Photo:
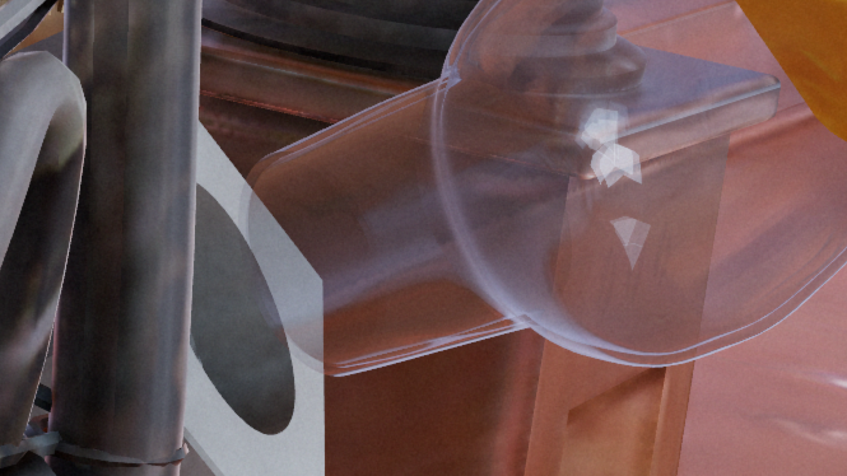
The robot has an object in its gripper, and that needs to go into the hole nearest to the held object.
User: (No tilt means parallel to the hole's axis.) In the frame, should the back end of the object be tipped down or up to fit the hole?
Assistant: up
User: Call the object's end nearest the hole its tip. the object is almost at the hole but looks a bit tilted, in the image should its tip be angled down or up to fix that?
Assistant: its tip should be angled down.
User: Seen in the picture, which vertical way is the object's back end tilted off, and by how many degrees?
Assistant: Down, 3°
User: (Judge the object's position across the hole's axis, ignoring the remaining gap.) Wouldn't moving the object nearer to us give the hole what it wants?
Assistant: No
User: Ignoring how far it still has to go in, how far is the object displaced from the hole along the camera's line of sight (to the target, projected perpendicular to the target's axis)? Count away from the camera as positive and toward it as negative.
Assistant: -2.1 mm
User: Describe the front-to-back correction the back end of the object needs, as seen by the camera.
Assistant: Leaning away from the camera
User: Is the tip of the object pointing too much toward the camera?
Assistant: No
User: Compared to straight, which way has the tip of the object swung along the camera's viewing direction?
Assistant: Away from the camera
